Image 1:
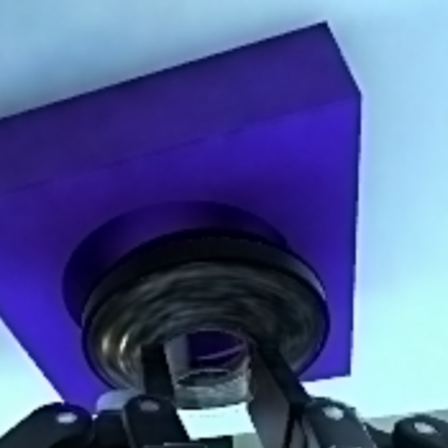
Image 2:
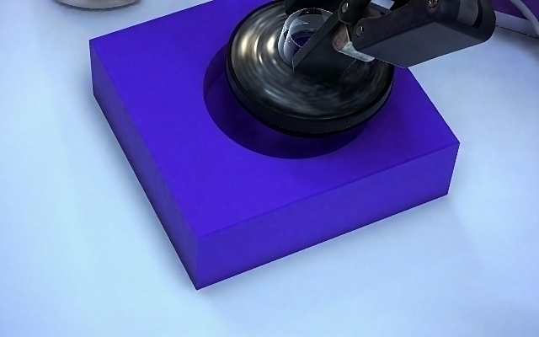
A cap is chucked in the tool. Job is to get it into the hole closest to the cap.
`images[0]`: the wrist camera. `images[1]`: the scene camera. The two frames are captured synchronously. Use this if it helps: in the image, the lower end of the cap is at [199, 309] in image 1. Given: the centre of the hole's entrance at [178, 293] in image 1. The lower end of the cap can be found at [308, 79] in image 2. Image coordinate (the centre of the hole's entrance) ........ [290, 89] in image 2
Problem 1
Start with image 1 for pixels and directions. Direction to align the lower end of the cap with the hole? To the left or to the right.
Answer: left

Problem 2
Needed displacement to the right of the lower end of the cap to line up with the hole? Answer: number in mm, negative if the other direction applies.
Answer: -6.6

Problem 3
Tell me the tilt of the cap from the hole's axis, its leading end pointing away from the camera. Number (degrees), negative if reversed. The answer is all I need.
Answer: 1.4

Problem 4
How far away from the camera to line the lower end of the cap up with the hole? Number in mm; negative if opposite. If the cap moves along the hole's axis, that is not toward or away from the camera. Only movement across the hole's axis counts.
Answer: 5.8

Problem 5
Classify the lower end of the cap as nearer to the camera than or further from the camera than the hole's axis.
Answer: nearer

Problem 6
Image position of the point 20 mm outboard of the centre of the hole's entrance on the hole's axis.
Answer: [181, 338]

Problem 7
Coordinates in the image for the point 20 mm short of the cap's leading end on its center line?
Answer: [204, 357]

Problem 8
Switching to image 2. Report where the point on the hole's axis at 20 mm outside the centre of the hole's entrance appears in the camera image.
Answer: [292, 61]

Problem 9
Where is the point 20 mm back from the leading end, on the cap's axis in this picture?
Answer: [312, 50]

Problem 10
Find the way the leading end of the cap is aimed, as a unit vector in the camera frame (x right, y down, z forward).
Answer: [-0.07, 0.60, 0.80]

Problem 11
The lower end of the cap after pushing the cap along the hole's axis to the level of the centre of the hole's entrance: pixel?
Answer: [306, 97]

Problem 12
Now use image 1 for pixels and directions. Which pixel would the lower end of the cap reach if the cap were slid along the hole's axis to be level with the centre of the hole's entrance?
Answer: [196, 280]

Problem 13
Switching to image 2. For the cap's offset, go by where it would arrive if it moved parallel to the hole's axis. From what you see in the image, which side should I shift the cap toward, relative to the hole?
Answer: The left

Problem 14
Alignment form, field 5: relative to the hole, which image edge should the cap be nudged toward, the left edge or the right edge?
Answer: Left edge
